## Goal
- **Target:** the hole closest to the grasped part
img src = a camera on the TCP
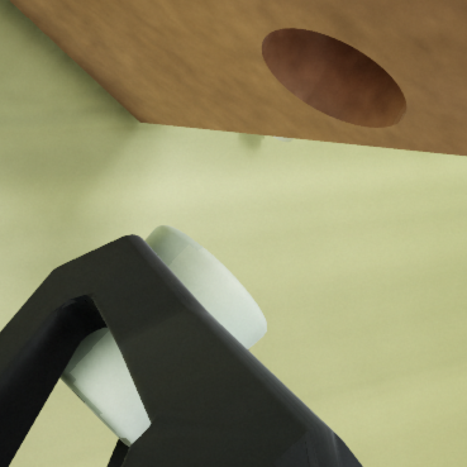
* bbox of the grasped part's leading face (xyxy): [159, 222, 270, 330]
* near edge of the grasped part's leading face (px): (222, 261)
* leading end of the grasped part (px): (213, 276)
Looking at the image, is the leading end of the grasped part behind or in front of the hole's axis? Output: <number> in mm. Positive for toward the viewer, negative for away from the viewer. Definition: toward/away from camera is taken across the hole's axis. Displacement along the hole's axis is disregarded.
-0.5
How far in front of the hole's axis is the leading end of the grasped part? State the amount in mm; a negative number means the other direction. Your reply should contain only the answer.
-0.5
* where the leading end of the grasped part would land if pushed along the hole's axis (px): (329, 80)
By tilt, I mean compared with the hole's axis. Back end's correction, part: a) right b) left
a
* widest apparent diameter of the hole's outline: 160 px
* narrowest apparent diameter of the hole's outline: 72 px
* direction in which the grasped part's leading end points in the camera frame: [0.71, -0.69, 0.16]
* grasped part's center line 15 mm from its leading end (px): (140, 350)
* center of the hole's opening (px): (331, 80)
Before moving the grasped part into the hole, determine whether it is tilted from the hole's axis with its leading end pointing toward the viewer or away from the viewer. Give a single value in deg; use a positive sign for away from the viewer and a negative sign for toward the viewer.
1
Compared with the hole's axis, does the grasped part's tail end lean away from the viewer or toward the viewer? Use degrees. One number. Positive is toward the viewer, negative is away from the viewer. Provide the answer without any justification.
1
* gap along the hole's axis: 35.0 mm
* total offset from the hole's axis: 0.5 mm
